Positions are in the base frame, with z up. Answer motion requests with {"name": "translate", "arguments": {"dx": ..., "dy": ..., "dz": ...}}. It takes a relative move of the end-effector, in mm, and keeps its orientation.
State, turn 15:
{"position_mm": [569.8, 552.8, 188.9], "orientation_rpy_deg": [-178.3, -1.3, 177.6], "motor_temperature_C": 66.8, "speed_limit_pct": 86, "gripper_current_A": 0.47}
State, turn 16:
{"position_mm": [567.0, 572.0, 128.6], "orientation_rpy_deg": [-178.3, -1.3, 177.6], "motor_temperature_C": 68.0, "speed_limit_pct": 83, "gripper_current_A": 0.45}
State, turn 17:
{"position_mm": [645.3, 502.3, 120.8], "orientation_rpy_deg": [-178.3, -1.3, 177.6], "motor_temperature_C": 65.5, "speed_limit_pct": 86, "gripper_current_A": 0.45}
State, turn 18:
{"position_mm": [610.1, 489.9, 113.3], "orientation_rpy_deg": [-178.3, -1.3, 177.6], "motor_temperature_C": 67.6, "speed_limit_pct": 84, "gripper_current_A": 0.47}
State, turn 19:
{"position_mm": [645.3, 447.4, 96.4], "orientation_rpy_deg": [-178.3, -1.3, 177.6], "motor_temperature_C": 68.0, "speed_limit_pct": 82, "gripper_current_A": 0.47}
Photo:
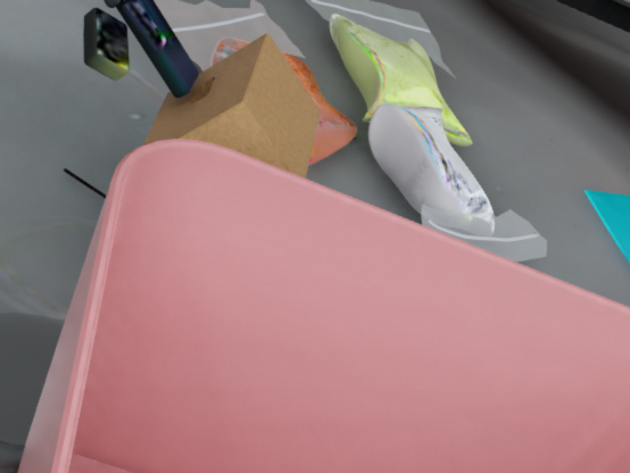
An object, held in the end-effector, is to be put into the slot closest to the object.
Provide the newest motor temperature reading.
68.0 C
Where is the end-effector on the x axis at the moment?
645.3
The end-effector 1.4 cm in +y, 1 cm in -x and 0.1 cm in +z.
{"name": "translate", "arguments": {"dx": -10.0, "dy": 14.0, "dz": 1.0}}
